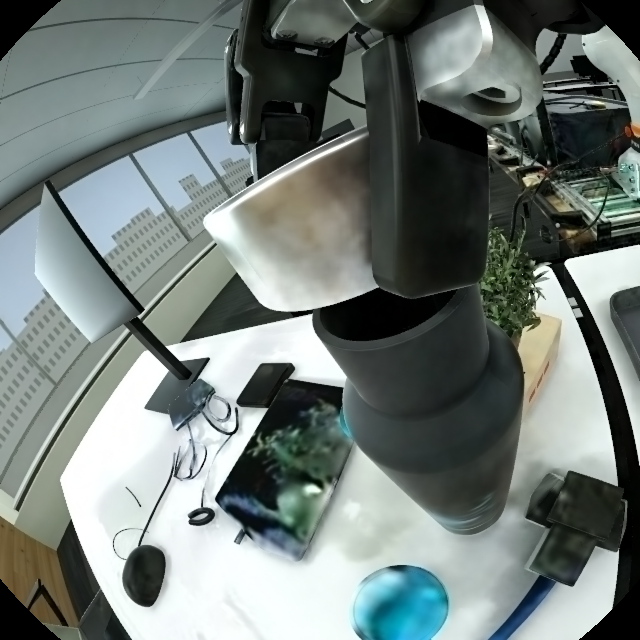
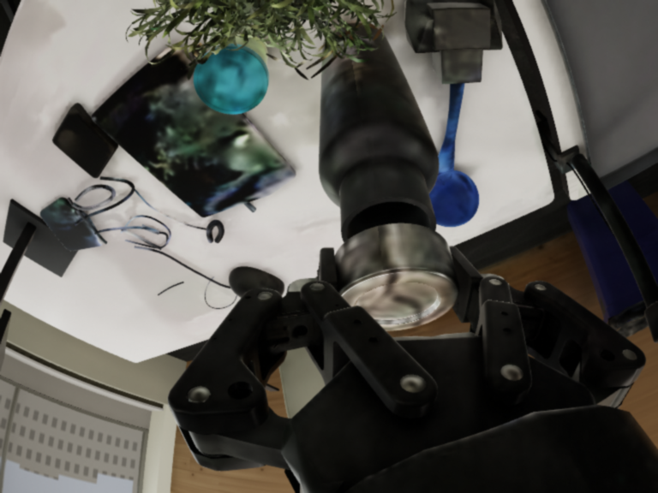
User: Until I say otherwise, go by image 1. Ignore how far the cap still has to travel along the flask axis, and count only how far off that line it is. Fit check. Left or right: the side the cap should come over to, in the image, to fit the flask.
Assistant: Right
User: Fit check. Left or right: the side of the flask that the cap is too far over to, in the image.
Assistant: Left
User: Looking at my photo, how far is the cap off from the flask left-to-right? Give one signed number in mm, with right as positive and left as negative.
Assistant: -2 mm
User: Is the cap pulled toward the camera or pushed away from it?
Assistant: pulled
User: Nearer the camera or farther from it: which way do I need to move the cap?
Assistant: Farther from it.
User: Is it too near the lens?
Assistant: Yes
